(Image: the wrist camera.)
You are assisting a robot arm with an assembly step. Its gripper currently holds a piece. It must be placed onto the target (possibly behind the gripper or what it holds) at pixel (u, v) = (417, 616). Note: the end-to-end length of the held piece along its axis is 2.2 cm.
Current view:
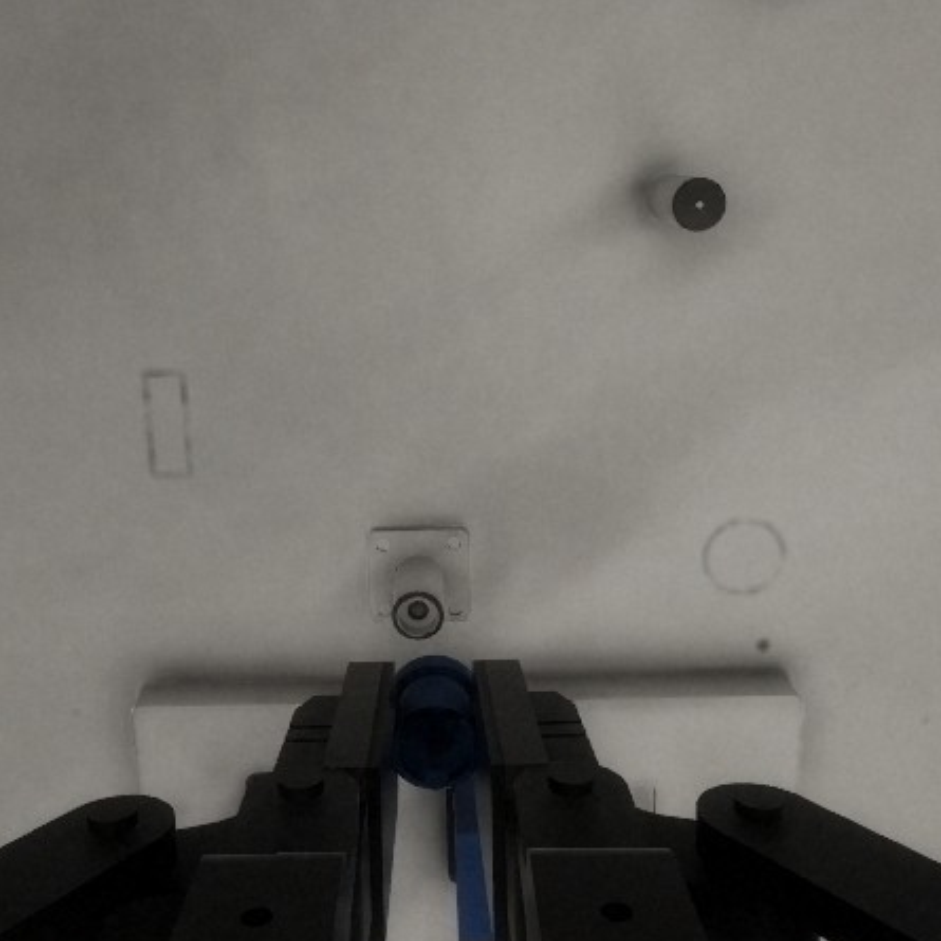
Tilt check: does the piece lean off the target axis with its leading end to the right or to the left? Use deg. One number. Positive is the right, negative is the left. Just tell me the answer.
0
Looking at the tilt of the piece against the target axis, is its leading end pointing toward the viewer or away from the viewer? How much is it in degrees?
1 degree away
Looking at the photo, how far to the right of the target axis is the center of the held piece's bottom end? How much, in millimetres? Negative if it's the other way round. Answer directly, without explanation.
2.7
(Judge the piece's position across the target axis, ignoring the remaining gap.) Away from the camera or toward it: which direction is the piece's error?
Away from the camera.
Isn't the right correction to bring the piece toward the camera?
Yes
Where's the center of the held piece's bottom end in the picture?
[434, 695]
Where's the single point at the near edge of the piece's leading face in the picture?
[434, 653]
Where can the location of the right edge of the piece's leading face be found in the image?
[480, 695]
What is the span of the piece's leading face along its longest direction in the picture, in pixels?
92
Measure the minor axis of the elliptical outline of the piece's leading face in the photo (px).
83
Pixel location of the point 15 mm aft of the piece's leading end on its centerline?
[435, 750]
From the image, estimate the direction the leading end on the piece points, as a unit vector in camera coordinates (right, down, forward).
[0.00, -0.22, 0.98]
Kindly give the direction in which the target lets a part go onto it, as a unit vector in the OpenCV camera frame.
[0.01, -0.23, 0.97]
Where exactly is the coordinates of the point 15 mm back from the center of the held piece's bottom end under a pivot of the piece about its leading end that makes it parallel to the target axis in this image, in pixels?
[434, 750]
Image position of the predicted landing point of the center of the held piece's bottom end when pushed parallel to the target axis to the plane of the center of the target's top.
[434, 672]
